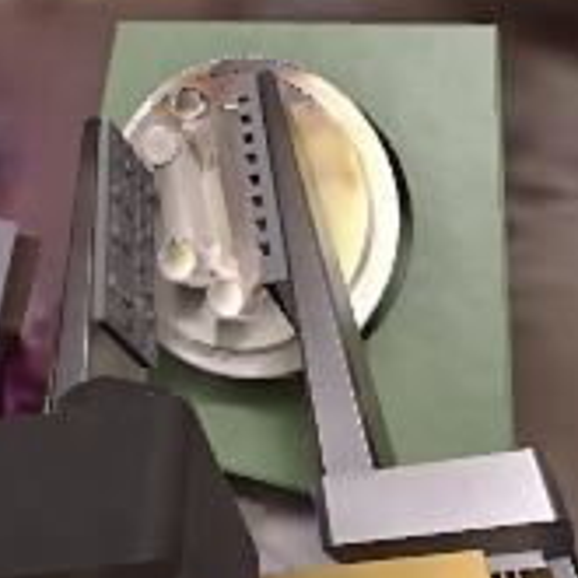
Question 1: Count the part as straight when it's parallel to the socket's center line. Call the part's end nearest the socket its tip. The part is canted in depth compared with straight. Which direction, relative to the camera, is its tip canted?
Away from the camera
